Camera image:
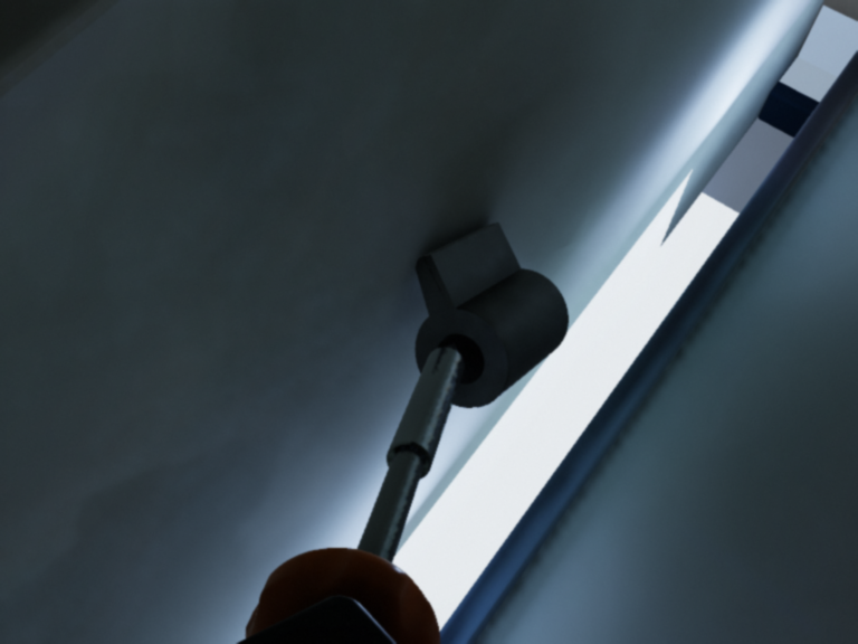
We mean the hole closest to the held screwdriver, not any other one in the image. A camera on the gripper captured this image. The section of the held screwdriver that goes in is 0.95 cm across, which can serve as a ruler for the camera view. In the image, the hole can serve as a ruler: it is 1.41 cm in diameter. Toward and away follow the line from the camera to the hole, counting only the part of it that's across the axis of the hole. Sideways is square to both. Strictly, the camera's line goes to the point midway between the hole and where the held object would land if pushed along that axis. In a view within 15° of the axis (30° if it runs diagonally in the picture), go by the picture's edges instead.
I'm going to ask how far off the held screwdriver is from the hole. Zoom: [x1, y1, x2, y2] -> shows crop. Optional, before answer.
[320, 250, 500, 430]
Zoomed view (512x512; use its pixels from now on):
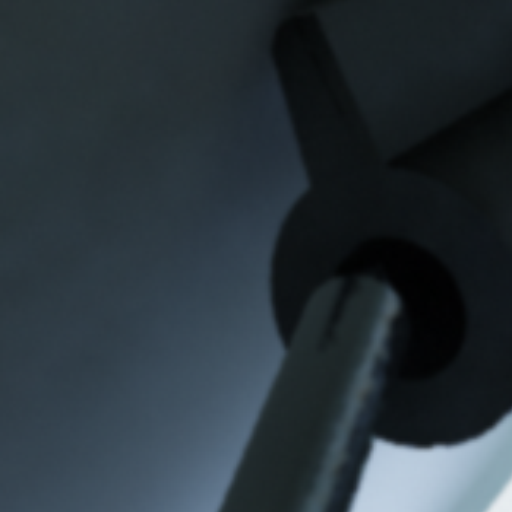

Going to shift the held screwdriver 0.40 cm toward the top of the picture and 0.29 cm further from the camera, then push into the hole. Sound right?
No. That move goes the wrong way. Tilt the held screwdriver's tail end 15 degrees toward the top of the picture and 13 degrees further from the camera, pivoting on its leading end. Shift the held screwdriver 0.40 cm toward the bottom of the picture and 0.29 cm further from the camera. Then push it straight in.
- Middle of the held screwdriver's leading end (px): [378, 269]
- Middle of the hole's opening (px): [398, 309]
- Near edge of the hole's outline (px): [451, 273]
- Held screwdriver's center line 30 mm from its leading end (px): [322, 424]
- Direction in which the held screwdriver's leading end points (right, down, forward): [0.17, -0.39, 0.90]
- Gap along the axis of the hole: 0.34 cm
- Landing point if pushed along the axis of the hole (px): [395, 258]
